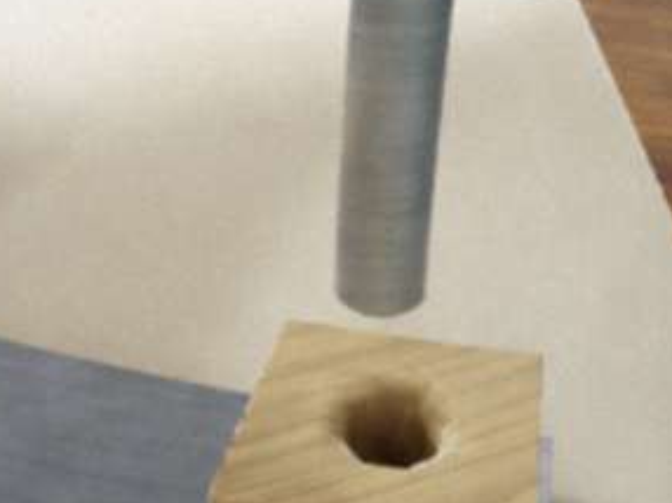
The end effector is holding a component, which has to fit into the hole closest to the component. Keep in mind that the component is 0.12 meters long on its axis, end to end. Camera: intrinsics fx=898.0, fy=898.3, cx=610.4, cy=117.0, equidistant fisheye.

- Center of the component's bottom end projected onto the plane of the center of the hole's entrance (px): [375, 419]
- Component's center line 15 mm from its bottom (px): [389, 143]
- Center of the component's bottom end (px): [379, 296]
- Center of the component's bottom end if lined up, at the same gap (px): [398, 297]
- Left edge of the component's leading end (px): [333, 293]
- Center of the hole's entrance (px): [392, 419]
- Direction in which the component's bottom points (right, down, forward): [-0.15, 0.94, 0.29]
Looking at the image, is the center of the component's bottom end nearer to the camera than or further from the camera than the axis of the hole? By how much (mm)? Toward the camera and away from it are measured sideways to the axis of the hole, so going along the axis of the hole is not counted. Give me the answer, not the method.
0 mm
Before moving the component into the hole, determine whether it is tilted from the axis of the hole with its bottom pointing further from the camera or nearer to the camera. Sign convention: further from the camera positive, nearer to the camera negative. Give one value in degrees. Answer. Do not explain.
-2.9
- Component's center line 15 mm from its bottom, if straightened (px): [387, 147]
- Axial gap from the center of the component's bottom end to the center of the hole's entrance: 15 mm
